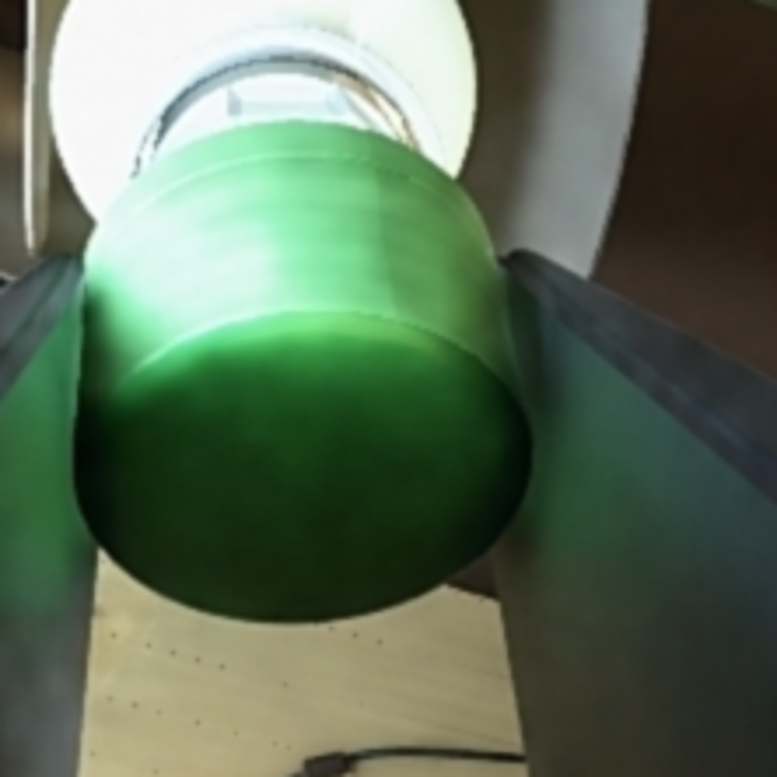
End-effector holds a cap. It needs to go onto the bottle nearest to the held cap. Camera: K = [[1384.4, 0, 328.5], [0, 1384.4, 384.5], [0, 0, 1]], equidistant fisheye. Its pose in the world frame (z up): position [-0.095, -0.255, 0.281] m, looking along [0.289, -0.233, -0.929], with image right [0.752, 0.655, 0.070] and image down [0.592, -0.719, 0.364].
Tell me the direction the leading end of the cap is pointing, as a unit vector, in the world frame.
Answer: [-0.25, 0.27, -0.93]

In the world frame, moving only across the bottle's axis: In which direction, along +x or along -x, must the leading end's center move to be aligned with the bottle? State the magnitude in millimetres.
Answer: 0.3 mm -x

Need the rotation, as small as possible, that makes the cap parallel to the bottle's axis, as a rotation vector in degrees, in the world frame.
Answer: [-16, -15, 0]

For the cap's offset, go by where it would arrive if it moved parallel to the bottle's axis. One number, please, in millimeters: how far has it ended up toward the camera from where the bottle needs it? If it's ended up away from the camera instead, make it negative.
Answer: -0.7 mm

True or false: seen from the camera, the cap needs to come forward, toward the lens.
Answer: True

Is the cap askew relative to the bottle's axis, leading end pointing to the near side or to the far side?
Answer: near side

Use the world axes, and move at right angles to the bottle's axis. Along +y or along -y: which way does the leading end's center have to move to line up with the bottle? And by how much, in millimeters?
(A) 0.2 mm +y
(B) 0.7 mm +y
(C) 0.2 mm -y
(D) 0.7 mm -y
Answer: B

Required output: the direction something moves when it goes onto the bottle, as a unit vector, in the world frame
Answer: [0.00, 0.00, -1.00]

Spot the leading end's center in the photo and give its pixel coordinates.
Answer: (288, 293)

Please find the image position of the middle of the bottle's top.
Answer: (289, 260)

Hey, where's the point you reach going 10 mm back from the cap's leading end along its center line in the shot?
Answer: (298, 406)

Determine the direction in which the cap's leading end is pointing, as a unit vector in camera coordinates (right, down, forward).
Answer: [-0.08, -0.68, 0.73]

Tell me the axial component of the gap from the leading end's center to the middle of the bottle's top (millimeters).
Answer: 4.8

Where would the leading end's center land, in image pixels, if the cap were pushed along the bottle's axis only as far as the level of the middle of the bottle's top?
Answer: (285, 271)

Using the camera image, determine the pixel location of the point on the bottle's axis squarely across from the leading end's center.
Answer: (292, 282)
